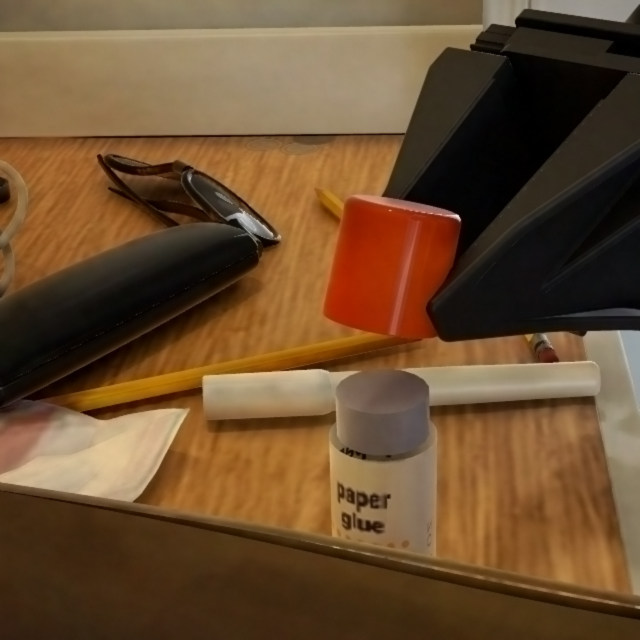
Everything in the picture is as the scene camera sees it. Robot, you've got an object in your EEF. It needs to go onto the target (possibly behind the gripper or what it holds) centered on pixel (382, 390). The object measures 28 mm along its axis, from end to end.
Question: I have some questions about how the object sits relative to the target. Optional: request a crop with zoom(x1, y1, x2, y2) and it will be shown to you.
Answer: zoom(170, 90, 530, 450)
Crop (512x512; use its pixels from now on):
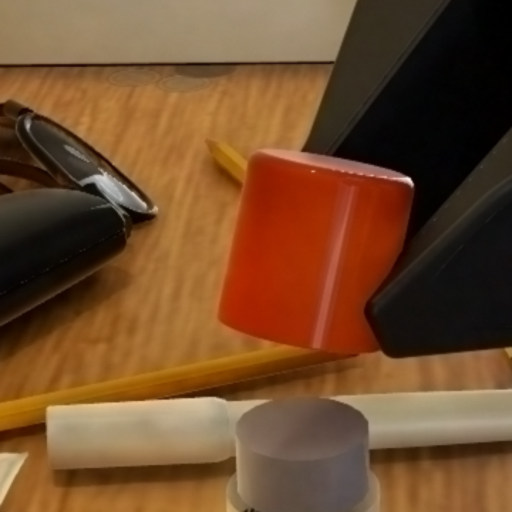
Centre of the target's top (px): [301, 427]
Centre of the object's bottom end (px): [299, 332]
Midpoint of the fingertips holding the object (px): [305, 310]
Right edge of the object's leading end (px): [382, 347]
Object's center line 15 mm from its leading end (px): [316, 240]
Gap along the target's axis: 17.1 mm
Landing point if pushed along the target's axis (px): [301, 427]
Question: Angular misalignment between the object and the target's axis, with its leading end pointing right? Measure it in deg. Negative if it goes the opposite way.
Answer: -12
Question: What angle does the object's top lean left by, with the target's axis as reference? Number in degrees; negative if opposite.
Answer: -12
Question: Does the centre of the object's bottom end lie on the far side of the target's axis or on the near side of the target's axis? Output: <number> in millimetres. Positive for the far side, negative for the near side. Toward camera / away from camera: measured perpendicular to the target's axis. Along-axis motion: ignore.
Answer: 0.1
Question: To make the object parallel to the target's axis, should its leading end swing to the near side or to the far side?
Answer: Far side
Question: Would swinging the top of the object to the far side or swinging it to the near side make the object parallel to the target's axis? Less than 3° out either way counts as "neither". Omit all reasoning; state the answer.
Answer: Near side
